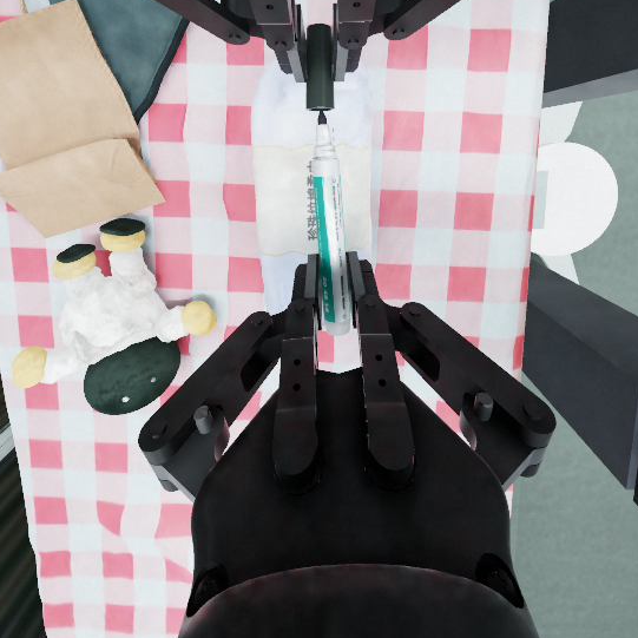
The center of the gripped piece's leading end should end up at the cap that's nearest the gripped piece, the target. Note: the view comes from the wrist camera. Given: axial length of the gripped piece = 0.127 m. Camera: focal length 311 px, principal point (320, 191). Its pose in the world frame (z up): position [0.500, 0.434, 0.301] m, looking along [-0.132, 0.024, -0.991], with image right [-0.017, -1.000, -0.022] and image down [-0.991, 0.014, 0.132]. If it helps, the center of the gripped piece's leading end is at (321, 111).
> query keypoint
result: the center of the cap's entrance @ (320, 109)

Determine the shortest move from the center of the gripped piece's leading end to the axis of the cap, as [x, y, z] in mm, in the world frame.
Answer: [0.0, 0.7, -4.6]

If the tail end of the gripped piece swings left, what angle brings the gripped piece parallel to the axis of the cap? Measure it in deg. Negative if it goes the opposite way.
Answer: +3.6

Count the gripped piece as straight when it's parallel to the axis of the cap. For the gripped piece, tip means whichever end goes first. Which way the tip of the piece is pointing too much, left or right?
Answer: It points too much to the left.

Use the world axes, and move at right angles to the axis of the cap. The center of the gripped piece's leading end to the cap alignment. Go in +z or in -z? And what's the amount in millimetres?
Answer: Can't tell exactly from this view: probably between 9.0 mm -z and 13.0 mm +z. A closer look or another angle would help.

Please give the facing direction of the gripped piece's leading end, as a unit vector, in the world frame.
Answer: [1.00, 0.06, -0.03]

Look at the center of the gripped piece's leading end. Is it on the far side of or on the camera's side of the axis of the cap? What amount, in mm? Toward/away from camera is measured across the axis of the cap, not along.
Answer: Can't tell exactly from this view: probably between 23.0 mm to the camera's side and 1.0 mm to the camera's side. I'd look again from closer, or from another side.

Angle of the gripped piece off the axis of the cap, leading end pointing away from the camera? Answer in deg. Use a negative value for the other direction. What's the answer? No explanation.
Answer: +1.9

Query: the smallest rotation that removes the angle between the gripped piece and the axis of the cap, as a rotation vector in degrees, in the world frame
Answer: [0, -2, -4]

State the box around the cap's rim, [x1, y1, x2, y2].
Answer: [309, 108, 331, 111]

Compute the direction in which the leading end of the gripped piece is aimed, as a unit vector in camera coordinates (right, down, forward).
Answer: [-0.08, -0.99, -0.10]

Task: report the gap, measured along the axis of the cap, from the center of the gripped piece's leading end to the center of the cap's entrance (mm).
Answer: 1.5 mm

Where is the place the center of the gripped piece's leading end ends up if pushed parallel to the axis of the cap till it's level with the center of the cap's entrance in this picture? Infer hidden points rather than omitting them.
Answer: (321, 108)
